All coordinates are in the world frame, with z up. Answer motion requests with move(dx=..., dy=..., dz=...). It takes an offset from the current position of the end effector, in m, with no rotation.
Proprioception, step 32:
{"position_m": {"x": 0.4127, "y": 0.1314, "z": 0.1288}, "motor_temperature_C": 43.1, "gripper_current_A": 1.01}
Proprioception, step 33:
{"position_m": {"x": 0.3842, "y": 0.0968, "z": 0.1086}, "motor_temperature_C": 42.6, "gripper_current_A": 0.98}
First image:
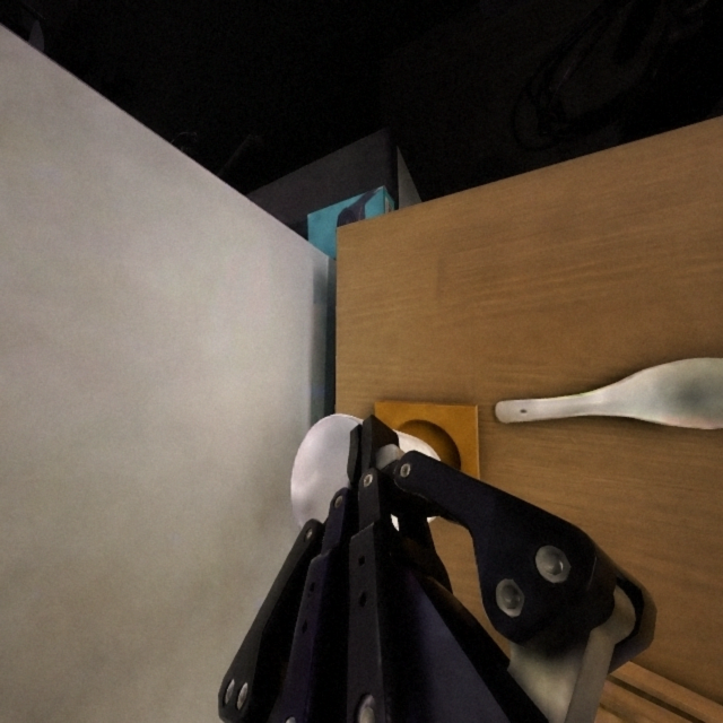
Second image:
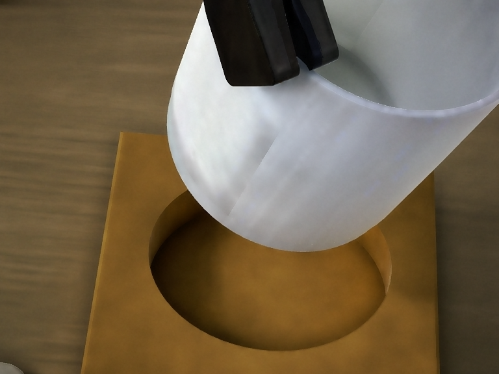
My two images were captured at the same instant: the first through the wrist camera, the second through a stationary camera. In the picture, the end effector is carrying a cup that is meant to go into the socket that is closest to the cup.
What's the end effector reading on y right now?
0.0968 m

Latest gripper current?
0.98 A

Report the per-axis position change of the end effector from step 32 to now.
{"x": -0.0285, "y": -0.0346, "z": -0.0202}
